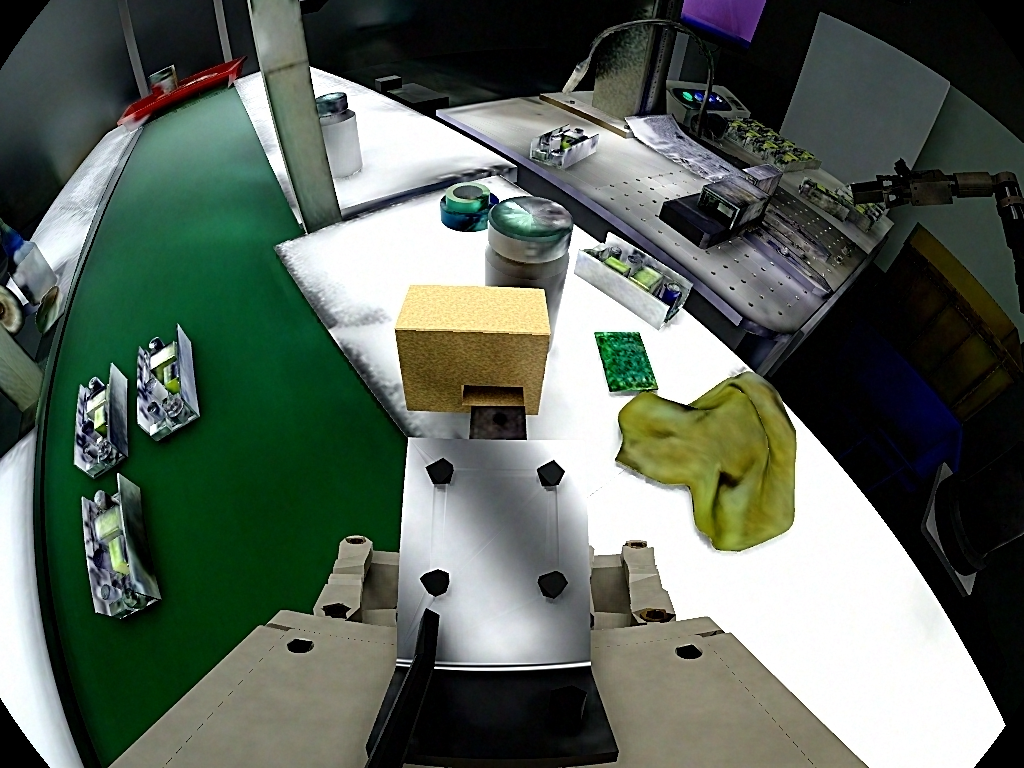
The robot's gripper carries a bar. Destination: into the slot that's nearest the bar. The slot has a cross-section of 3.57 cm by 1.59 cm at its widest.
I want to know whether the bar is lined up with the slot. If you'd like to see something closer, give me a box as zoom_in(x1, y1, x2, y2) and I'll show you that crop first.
zoom_in(430, 340, 580, 490)
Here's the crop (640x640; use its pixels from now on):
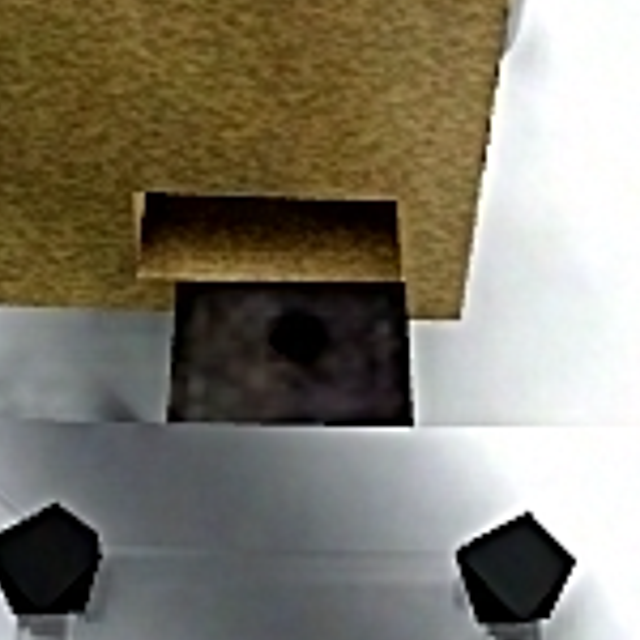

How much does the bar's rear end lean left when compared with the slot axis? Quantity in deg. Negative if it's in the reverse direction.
0

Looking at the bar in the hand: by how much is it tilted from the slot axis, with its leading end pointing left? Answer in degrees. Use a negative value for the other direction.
0

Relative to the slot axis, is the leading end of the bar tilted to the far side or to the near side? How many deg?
0 degrees

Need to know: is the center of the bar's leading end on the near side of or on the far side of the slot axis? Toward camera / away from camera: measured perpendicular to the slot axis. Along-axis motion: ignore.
far side

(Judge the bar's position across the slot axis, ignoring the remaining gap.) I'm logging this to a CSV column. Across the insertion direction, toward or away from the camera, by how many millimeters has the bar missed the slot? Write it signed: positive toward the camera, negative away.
-8.2
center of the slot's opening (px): (271, 241)
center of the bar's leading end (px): (291, 307)
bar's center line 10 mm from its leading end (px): (290, 364)
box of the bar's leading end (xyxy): [177, 279, 406, 334]
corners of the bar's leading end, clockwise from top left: (177, 279), (406, 282), (402, 334), (179, 331)
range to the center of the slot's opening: 23.2 cm
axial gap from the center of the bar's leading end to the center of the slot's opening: 4.3 mm
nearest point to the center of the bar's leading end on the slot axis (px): (270, 264)
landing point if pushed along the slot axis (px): (291, 284)
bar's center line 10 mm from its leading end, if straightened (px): (290, 364)
